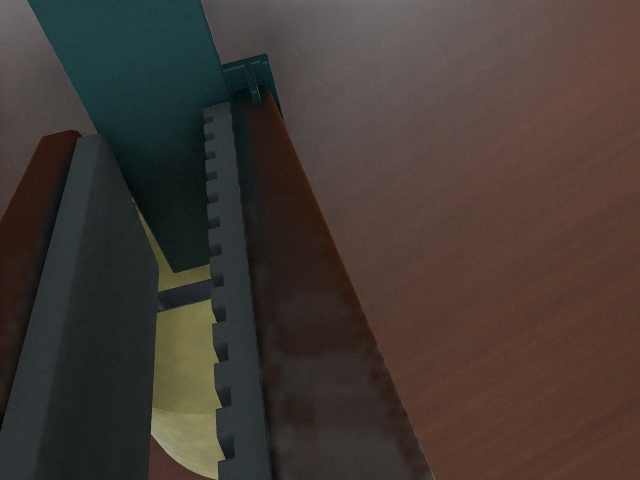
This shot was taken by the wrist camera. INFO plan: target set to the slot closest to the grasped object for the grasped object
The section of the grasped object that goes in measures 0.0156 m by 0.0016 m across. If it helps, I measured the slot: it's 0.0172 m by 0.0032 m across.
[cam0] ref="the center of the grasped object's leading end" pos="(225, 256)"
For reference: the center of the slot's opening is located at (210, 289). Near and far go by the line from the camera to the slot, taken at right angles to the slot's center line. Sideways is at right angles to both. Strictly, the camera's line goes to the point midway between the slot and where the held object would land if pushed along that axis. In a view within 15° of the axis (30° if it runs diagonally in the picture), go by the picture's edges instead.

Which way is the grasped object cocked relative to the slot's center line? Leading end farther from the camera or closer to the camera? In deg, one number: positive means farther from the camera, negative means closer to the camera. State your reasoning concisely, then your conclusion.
Leading end at (225, 256)
30 mm back along its center line: (161, 104)
If it were straight, that would be at (176, 119)
The difference has a component of 19.7 px farther from the camera
At about 6.7 px/mm, that's 19.7 / 6.7 = 2.9 mm
Its back end leans asin(2.9 / 30) = 6° that way, so its leading end points closer to the camera
So: -6

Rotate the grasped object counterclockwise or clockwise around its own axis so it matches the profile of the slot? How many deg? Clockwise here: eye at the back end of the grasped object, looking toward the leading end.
1° counterclockwise

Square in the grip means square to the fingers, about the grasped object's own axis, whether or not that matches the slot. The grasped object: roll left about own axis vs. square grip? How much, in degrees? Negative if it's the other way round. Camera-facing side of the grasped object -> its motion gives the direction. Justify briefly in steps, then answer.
Across its leading end, its midline runs from (172, 271) to (278, 242)
Square in the fingers, that would run from (172, 270) to (278, 243)
So it's rolled about 1° right
So: -1

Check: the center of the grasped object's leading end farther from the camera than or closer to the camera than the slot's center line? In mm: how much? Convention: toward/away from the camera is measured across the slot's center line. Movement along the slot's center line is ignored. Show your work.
Leading end at (225, 256), slot at (210, 289)
Gap along the axis ≈ 12.5 mm
Pushed straight in, it lands at (239, 297)
Its miss has a component of 18.2 px closer to the camera
Scale that way ≈ 5.51 px/mm
Offset = 18.2 / 5.51 = 3.3 mm
So: 3.3 mm closer

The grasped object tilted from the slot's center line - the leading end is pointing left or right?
Right

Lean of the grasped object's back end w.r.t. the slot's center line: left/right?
Left

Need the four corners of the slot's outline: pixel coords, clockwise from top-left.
(155, 293), (260, 267), (265, 284), (158, 311)

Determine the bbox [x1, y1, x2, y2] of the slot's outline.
[155, 267, 265, 311]

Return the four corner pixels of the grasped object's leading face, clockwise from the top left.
(171, 266), (277, 238), (279, 247), (173, 275)

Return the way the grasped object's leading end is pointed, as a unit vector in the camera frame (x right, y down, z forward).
[0.14, 0.58, 0.80]

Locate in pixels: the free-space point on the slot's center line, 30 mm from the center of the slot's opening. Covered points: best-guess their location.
(163, 176)

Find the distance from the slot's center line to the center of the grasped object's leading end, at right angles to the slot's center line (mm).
5.0
